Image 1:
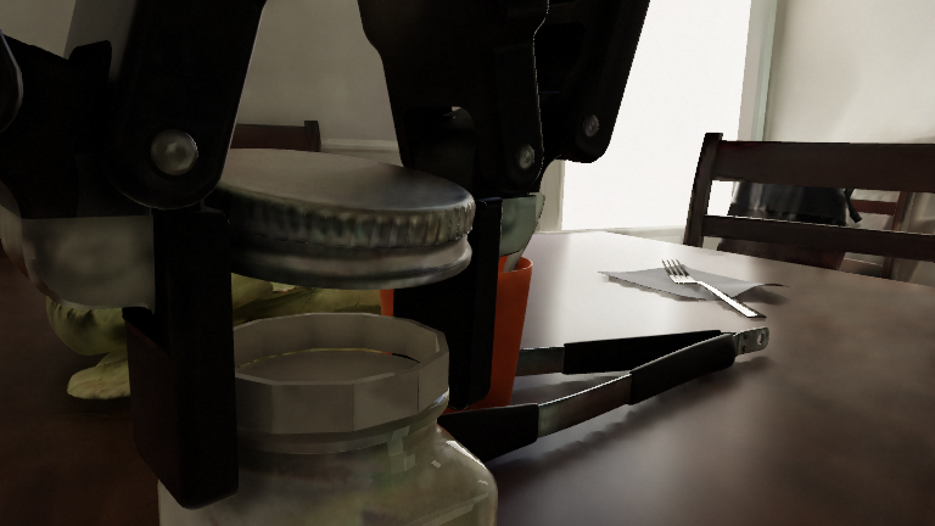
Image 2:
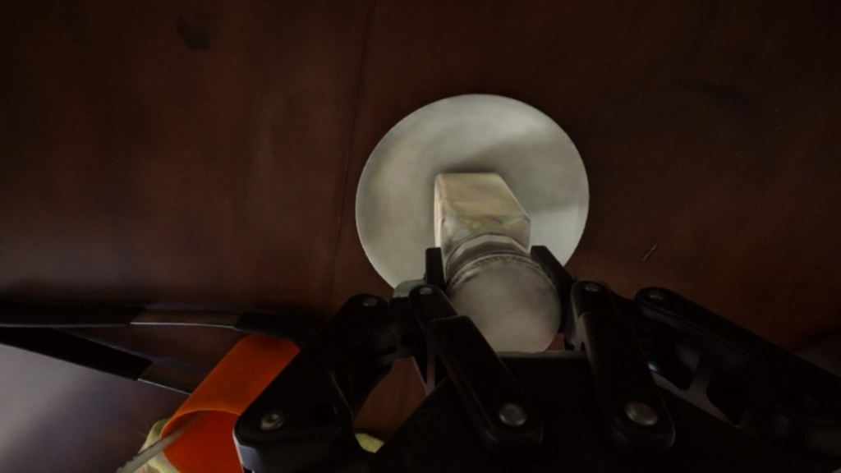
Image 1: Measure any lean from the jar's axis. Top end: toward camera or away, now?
toward
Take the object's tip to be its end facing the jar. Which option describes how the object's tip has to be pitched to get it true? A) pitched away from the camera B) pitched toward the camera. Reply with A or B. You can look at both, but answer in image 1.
B
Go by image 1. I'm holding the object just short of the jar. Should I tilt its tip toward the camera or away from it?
Toward the camera.
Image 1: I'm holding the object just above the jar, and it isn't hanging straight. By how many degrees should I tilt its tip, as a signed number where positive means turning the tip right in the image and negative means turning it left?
6°
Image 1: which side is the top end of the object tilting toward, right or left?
right
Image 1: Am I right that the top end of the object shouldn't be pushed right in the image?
Yes
